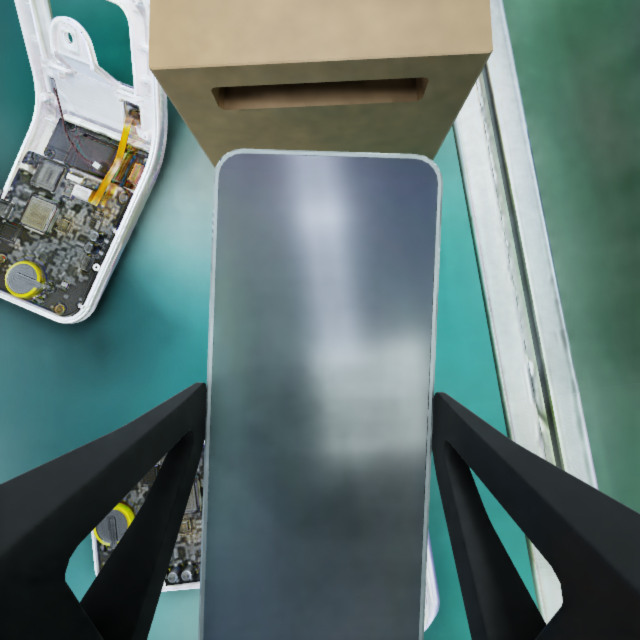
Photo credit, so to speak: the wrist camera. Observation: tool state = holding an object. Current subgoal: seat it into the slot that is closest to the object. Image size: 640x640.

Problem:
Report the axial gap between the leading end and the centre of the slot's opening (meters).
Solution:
0.0277 m
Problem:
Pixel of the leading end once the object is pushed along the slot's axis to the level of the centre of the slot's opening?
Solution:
(326, 76)
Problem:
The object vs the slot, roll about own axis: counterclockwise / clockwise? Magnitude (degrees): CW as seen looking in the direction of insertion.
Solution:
clockwise, 1°
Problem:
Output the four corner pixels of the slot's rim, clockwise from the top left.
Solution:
(209, 87), (430, 77), (421, 101), (220, 110)
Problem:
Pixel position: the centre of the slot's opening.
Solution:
(319, 94)
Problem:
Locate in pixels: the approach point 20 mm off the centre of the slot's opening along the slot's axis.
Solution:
(320, 148)
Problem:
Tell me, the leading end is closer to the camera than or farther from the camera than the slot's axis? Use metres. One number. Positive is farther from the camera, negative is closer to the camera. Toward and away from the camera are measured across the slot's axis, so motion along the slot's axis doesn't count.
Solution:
-0.0083
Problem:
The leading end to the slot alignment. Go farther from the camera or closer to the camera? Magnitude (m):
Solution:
farther, 0.0083 m
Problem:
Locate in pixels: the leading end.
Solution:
(328, 156)
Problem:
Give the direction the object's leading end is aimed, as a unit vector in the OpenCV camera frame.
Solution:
[0.04, -1.00, -0.01]
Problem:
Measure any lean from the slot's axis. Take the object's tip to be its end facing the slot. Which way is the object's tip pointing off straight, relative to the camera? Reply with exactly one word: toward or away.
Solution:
toward
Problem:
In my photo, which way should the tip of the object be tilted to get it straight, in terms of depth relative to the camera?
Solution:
Away from the camera
